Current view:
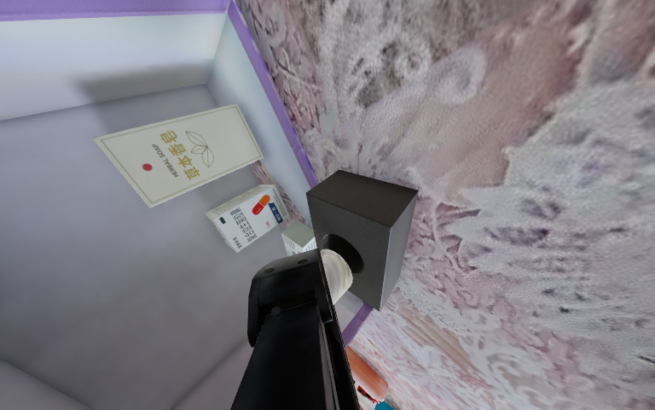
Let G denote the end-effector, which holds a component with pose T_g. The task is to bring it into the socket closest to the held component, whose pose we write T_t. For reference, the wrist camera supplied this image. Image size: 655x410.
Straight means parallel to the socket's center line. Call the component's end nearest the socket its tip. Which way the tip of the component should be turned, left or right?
It should be turned to the left.

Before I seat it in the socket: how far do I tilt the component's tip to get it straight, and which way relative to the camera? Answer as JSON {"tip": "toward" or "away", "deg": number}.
{"tip": "toward", "deg": 5}

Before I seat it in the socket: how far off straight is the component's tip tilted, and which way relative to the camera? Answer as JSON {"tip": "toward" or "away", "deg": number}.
{"tip": "away", "deg": 5}

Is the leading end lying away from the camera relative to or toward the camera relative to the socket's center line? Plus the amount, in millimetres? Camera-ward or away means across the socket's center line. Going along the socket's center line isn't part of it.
Away, 2.0 mm

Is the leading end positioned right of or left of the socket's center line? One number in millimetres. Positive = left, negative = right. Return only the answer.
-2.8
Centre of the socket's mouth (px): [341, 254]
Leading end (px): [336, 266]
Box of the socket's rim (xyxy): [322, 233, 363, 273]
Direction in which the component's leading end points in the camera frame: [0.68, -0.40, 0.62]
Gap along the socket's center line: 8.6 mm
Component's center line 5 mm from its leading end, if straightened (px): [332, 271]
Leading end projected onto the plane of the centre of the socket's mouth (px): [343, 257]
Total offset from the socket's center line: 3.5 mm
